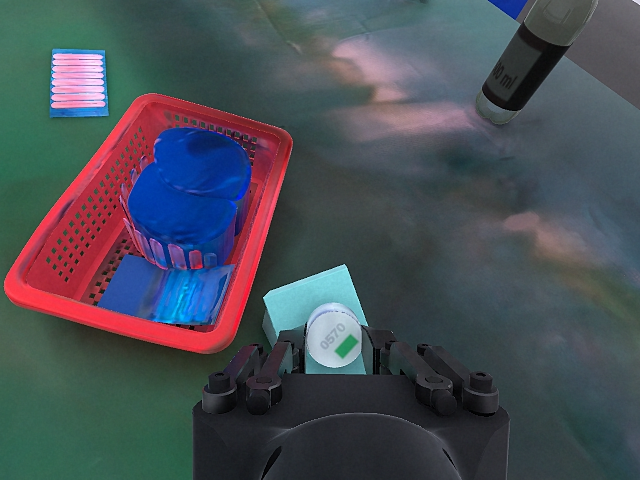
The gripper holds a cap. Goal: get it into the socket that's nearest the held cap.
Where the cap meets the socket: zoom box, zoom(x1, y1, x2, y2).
zoom(270, 230, 430, 390)
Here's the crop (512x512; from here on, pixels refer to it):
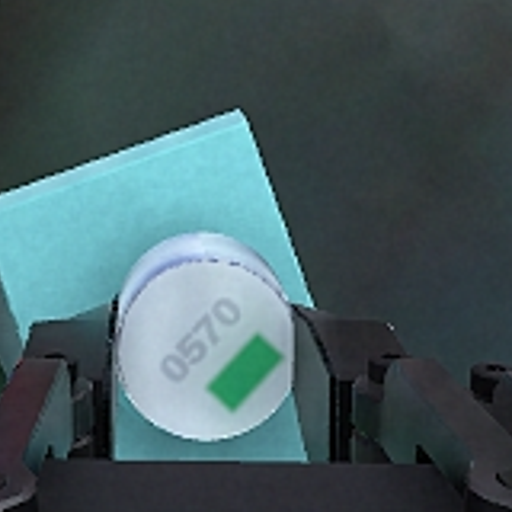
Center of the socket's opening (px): [187, 346]
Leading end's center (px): [201, 317]
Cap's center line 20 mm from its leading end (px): [205, 346]
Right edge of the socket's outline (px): [276, 347]
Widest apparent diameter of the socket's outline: 177 px
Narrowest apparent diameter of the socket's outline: 175 px
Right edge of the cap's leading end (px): [287, 317]
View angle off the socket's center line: 15 deg
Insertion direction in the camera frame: [0.01, -0.01, 1.00]
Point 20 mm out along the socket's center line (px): [188, 376]

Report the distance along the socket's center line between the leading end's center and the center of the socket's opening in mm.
Can't tell exactly when looking along the axis: probably 3 to 29 mm. A side view would settle it.
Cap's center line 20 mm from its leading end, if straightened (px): [203, 345]
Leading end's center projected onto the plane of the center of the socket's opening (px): [200, 303]
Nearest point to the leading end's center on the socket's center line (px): [187, 362]

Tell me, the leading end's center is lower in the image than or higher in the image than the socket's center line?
Higher

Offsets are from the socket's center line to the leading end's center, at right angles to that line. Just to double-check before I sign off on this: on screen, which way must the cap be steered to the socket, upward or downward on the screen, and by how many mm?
Downward, 8 mm

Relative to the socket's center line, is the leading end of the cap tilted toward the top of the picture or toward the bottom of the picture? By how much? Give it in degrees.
Up, 1 deg
